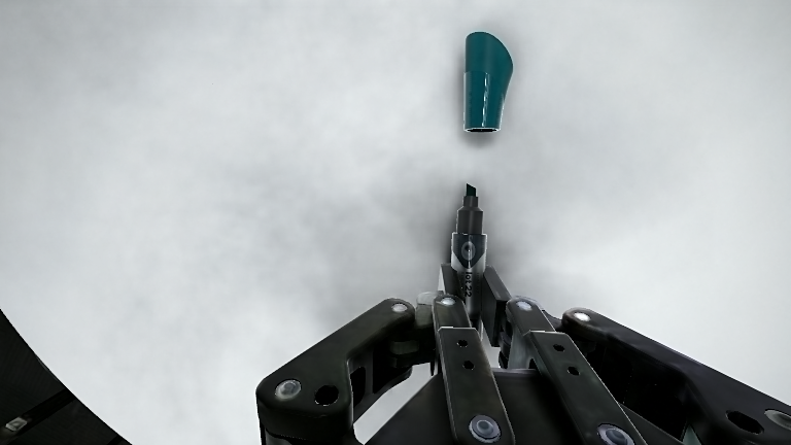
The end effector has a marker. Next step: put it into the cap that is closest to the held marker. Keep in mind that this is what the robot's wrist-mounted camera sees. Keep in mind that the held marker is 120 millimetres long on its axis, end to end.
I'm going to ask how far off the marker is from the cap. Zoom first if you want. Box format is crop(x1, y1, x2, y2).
crop(390, 120, 540, 270)
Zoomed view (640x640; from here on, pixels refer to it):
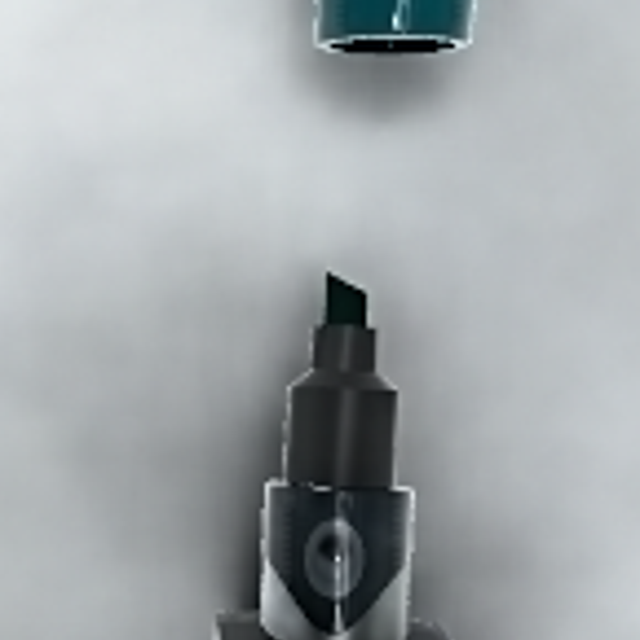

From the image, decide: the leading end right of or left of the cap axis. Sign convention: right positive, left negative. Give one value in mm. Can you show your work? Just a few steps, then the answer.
Leading end at [340, 273], cap at [391, 45]
Gap along the axis ≈ 25.1 mm
Pushed straight in, it lands at [353, 47]
Its miss has a component of 38.5 px left
Scale that way ≈ 9.36 px/mm
Offset = 38.5 / 9.36 = 4.1 mm
Answer: -4.1

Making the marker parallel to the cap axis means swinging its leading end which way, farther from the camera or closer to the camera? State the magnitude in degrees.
closer, 8°

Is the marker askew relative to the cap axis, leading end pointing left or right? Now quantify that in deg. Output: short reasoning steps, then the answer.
Leading end at [340, 273]
30 mm back along its center line: [329, 535]
If it were straight, that would be at [325, 529]
The difference has a component of 4.7 px right
At about 8.86 px/mm, that's 4.7 / 8.86 = 0.5 mm
Its rear end leans asin(0.5 / 30) = 1° that way, so its leading end points left
Answer: left, 1°

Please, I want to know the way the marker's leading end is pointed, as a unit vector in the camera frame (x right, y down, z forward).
[0.04, -1.00, -0.02]
